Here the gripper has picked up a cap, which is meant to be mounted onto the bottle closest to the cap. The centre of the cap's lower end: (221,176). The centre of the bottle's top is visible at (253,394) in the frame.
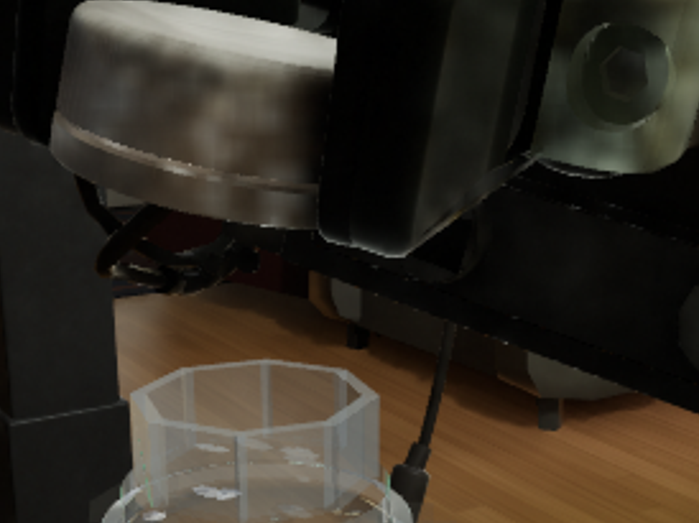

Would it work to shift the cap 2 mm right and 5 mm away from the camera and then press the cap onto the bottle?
No. Swing the cap's back end 12 degrees left and 5 degrees away from the camera, pivoting on its lower end. Then make that move, and slide it straight on.
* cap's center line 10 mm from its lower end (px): (242,57)
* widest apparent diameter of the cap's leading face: 343 px
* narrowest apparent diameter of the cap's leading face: 77 px
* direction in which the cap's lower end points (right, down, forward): [-0.21, 0.91, 0.35]
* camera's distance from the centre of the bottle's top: 11.3 cm
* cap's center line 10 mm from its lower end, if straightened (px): (217,53)
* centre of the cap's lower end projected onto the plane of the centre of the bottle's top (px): (229,411)
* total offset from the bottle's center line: 5 mm
